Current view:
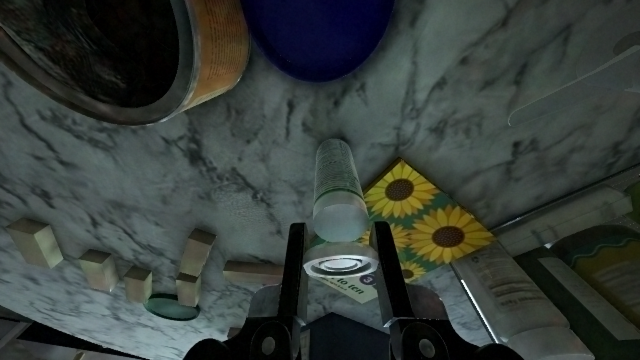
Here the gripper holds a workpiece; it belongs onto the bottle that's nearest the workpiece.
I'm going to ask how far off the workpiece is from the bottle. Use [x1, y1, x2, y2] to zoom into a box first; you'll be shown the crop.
[280, 180, 400, 300]
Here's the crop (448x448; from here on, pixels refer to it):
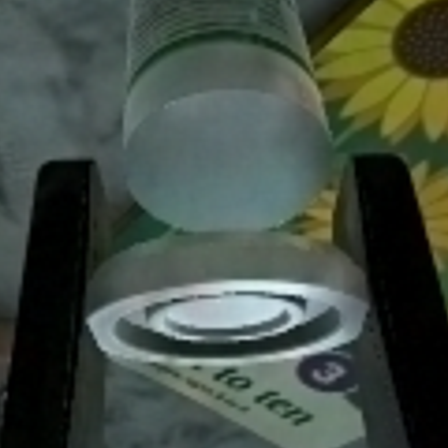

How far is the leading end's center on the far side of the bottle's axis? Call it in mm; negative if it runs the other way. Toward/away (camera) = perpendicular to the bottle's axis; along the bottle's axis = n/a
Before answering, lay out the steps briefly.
Leading end at (222, 279), bottle at (227, 168)
Gap along the axis ≈ 15.6 mm
Pushed straight on, it lands at (215, 180)
Its miss has a component of 11.6 px further from the camera
Scale that way ≈ 5.04 px/mm
Offset = 11.6 / 5.04 = 2.3 mm
So: 2.3

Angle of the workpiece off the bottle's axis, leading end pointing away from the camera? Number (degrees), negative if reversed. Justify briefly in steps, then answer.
If it were straight, the workpiece would be seen about 55° from end-on
It's seen about 72° from end-on
Its back end leans 72 - 55 = 17° further from the camera, so its leading end points nearer to the camera
So: -17
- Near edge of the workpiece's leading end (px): (217, 228)
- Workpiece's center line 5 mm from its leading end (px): (226, 322)
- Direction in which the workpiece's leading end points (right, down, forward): [-0.02, -0.77, 0.64]
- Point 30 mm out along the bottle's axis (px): (248, 388)
